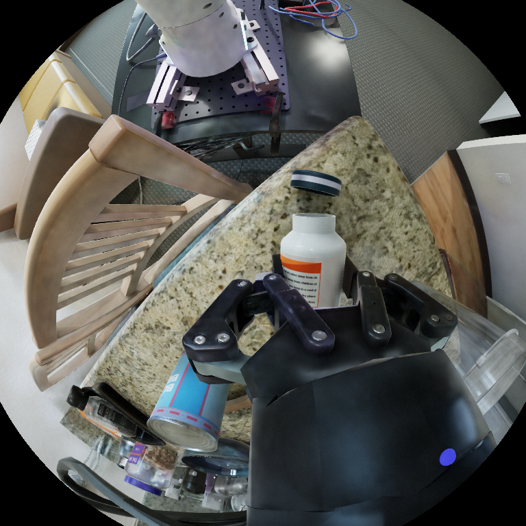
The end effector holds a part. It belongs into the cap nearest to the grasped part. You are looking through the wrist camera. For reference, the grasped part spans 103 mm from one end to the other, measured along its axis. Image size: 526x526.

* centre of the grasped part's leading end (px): (314, 215)
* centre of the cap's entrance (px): (314, 191)
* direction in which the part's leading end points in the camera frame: [-0.03, -0.95, -0.32]
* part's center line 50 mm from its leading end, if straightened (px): (299, 277)
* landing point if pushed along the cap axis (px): (319, 191)

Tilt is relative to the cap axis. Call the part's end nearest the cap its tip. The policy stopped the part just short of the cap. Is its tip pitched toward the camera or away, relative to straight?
Its tip is pitched toward the camera.

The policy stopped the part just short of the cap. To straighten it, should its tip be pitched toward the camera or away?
Its tip should be pitched away from the camera.

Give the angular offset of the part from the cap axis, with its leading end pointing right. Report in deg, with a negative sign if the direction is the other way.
-11
